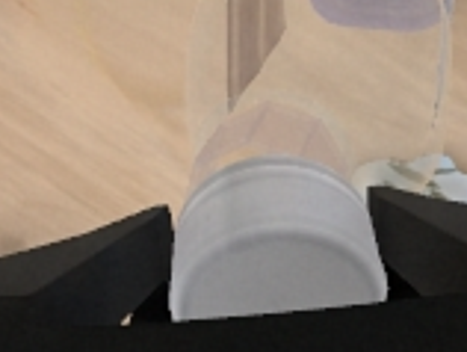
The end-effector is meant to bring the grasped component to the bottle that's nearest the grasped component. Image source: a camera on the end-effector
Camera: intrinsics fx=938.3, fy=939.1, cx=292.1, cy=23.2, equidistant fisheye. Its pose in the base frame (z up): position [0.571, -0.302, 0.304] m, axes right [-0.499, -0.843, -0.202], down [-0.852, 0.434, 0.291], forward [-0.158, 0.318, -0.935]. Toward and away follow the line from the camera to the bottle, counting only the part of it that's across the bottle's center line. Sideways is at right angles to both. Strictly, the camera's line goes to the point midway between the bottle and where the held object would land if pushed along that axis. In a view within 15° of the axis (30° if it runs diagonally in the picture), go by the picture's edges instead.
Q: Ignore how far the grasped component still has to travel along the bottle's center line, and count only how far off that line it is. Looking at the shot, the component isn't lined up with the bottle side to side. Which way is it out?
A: Right

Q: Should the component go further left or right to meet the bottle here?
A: left

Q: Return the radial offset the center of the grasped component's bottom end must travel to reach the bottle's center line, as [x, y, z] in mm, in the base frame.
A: [2.4, 3.7, 0.0]

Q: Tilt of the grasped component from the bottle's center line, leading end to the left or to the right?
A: left

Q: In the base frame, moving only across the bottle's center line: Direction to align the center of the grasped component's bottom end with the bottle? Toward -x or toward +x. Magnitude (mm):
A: +x, 2.4 mm
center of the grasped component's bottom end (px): [273, 230]
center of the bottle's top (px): [256, 210]
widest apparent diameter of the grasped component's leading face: 188 px
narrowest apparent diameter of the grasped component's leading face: 152 px
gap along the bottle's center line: 6.0 mm
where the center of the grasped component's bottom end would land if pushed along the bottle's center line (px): [281, 213]
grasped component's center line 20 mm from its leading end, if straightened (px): [243, 296]
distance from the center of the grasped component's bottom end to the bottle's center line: 4.4 mm
